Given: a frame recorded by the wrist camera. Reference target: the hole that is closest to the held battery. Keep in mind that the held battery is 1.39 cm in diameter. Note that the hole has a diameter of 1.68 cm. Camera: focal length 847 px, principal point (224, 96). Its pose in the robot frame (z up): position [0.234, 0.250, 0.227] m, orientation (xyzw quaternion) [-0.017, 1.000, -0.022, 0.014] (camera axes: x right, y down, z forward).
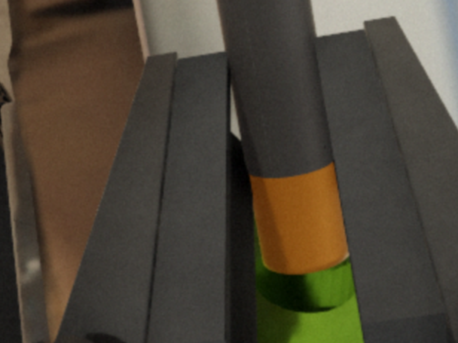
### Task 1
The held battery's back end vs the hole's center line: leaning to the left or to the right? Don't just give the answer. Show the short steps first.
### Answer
Leading end at (308, 265)
30 mm back along its center line: (277, 83)
If it were straight, that would be at (321, 99)
The difference has a component of 45.8 px to the left
At about 6.82 px/mm, that's 45.8 / 6.82 = 6.7 mm
Its back end leans asin(6.7 / 30) = 13° that way, so its leading end points to the right
Answer: Left

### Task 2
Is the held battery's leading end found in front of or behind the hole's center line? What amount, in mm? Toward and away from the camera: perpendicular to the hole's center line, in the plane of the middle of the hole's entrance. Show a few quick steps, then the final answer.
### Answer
Leading end at (308, 265), hole at (304, 276)
Gap along the axis ≈ 2.7 mm
Pushed straight in, it lands at (307, 278)
Its miss has a component of 1.3 px toward the viewer
Scale that way ≈ 4.03 px/mm
Offset = 1.3 / 4.03 = 0.3 mm
Answer: In front, 0.3 mm

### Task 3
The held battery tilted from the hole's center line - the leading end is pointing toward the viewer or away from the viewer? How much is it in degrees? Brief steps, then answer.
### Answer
If it were straight, the held battery would be seen about 51° from end-on
It's seen about 66° from end-on
Its back end leans 66 - 51 = 15° away from the viewer, so its leading end points toward the viewer
Answer: Toward, 15°

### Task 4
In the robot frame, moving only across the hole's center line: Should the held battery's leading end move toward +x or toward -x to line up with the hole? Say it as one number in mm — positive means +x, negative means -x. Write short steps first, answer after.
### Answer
Move to the right ≈ -0.4 mm, along [-1.00, 0.05, 0.08]
Move away from the viewer ≈ 0.3 mm, along [-0.09, -0.50, -0.86]
x: -0.4 × -1.0 + 0.3 × -0.09 = 0.4 mm
Answer: 0.4

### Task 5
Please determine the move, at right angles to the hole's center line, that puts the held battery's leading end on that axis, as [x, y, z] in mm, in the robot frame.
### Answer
[0.4, -0.2, -0.3]

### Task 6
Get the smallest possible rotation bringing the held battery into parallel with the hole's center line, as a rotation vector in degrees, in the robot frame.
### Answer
[-15, -6, -10]

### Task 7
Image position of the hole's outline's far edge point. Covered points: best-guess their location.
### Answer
(307, 244)

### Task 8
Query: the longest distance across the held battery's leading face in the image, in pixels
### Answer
77 px

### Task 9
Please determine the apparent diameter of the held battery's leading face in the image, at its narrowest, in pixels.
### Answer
32 px

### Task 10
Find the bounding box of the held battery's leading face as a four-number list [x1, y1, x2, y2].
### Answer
[270, 248, 346, 282]

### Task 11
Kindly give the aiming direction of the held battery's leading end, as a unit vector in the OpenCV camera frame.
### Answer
[0.18, 0.96, 0.21]
